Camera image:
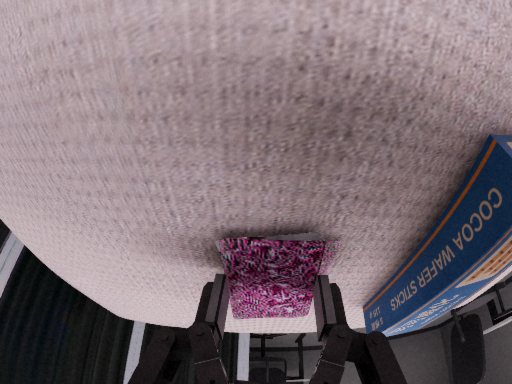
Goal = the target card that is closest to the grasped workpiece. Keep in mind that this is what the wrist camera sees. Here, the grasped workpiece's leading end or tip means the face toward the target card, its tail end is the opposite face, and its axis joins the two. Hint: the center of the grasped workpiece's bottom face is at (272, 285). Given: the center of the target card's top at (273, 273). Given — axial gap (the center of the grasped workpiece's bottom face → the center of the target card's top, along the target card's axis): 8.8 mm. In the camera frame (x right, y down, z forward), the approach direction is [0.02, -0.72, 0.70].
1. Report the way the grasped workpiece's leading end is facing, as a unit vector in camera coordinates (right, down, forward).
[0.02, -0.56, 0.83]
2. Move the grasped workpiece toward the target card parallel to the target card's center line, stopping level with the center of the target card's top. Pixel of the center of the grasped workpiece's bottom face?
(272, 273)
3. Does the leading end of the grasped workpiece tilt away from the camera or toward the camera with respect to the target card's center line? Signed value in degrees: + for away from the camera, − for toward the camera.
+11.7
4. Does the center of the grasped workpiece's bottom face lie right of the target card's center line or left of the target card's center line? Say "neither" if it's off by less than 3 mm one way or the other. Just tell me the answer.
neither
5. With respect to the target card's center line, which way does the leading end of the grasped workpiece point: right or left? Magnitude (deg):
left, 0.9°
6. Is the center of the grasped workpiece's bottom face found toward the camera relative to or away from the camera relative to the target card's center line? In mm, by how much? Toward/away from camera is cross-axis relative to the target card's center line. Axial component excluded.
0 mm
